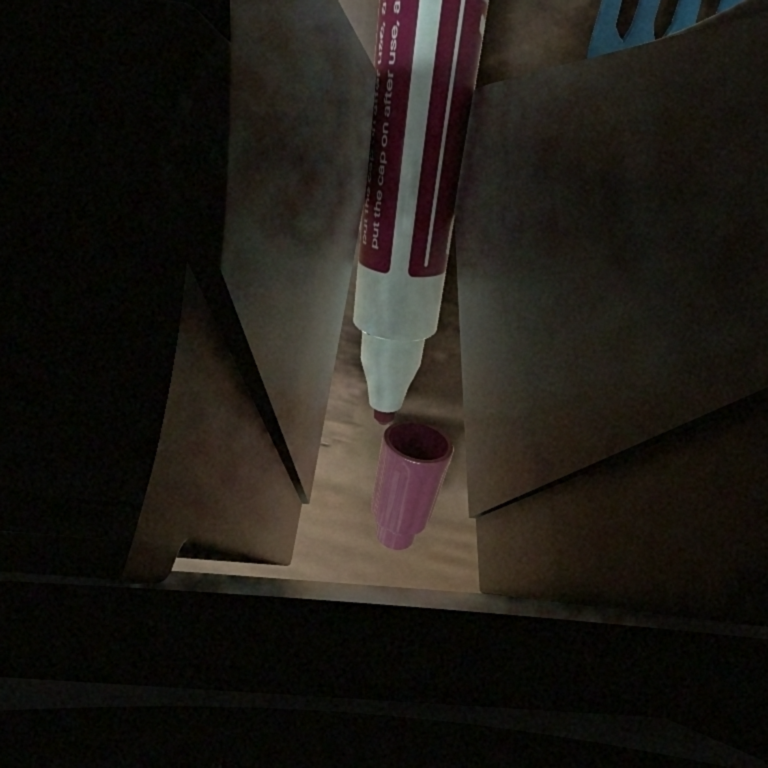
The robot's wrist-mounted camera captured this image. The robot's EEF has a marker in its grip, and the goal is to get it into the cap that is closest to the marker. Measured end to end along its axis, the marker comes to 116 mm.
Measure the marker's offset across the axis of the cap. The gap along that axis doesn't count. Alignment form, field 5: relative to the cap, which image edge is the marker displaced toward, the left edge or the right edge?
Left edge
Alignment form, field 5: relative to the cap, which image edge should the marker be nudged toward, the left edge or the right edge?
Right edge
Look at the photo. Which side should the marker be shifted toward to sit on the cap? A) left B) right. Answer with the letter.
B
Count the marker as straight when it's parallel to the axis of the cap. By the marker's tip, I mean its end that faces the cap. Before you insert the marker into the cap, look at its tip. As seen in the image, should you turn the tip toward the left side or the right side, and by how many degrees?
The left side, 4 degrees
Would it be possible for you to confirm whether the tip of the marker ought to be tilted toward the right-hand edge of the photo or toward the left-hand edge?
It ought to be tilted toward the left-hand edge.
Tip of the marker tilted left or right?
Right
